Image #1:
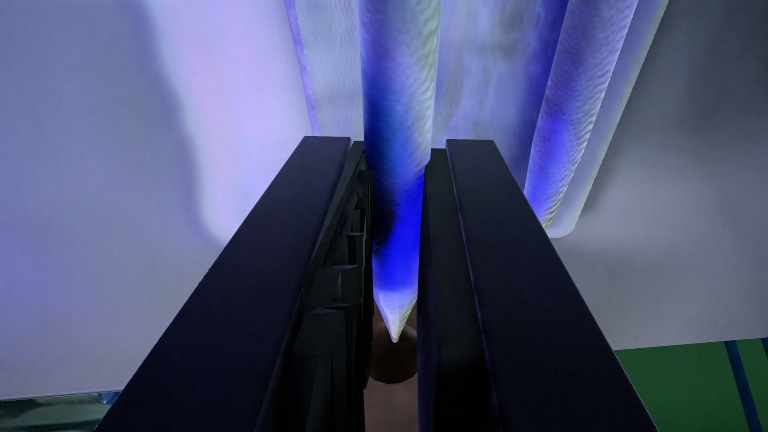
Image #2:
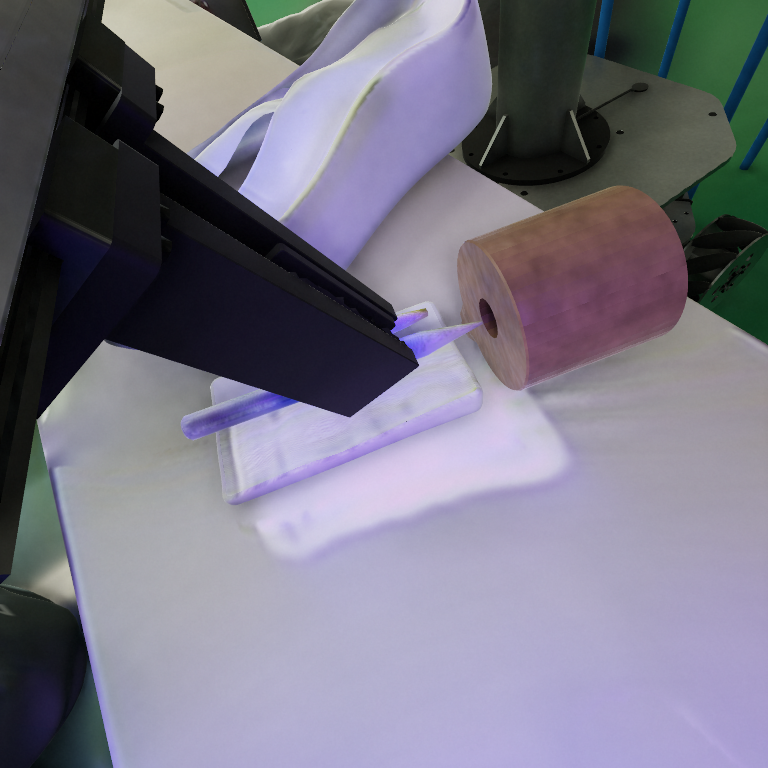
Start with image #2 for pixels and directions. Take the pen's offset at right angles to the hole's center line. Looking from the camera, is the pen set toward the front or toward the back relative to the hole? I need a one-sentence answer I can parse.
It is set toward the back.
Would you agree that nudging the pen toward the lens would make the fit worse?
No
